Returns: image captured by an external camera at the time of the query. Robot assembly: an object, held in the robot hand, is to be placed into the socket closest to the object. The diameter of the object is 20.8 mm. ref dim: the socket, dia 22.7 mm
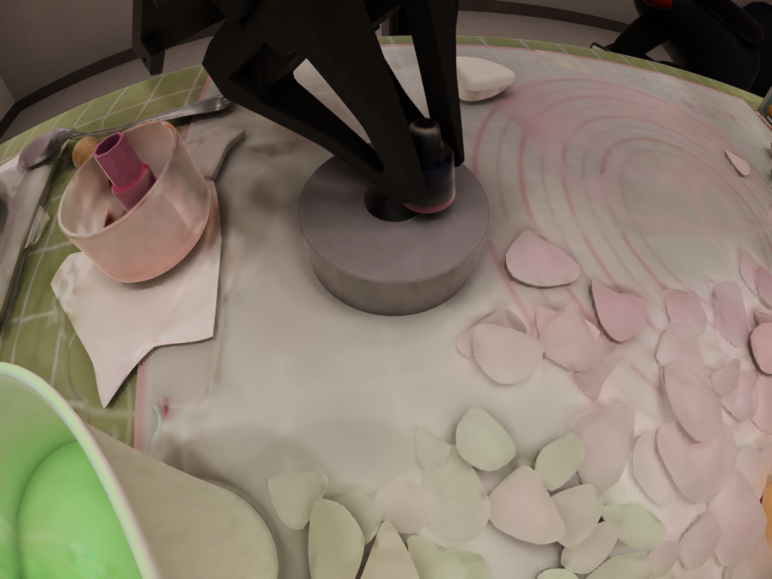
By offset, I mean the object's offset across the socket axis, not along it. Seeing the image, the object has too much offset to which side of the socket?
The right
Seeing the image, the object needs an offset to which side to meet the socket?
The left
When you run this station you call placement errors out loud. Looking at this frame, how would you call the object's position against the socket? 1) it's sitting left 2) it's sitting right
2
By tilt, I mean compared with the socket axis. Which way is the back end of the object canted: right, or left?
It's canted left.
